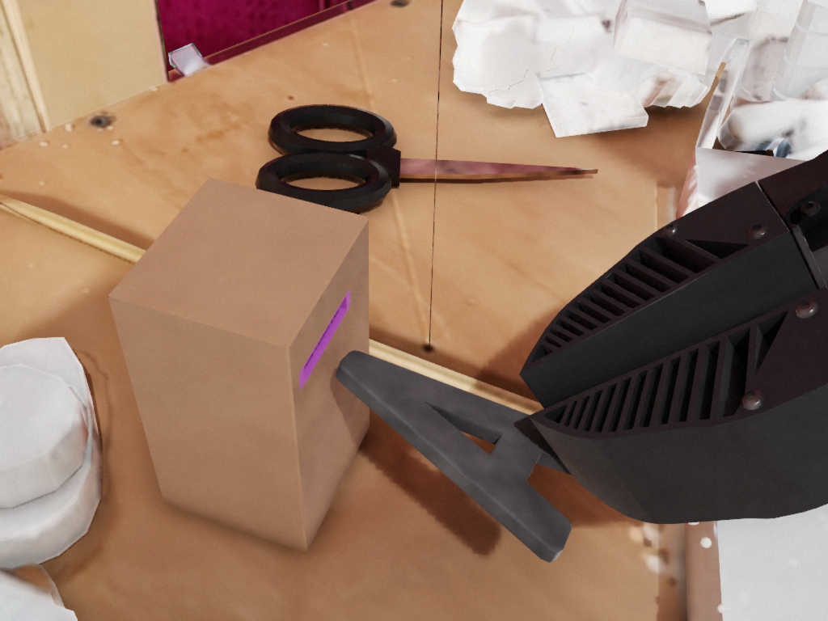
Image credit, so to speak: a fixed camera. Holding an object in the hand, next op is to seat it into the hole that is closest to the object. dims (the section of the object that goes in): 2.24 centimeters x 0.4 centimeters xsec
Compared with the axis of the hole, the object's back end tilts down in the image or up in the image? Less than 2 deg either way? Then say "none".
Down

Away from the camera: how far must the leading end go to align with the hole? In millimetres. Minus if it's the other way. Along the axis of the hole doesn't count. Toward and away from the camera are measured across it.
-2.6

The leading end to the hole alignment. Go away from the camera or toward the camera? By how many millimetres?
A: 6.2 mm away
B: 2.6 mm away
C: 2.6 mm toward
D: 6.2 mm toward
C

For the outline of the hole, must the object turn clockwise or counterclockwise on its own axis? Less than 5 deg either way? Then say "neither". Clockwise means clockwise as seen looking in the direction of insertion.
Counterclockwise

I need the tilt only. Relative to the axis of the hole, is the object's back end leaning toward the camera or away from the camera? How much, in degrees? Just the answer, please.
Away, 4 deg
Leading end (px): (342,361)
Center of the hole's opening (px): (325,338)
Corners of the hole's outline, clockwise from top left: (346,295), (346,310), (304,383), (303,368)
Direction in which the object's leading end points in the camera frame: [-0.86, -0.49, 0.17]
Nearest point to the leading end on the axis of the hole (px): (344,343)
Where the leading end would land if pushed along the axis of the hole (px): (324,356)
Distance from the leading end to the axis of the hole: 4.7 mm
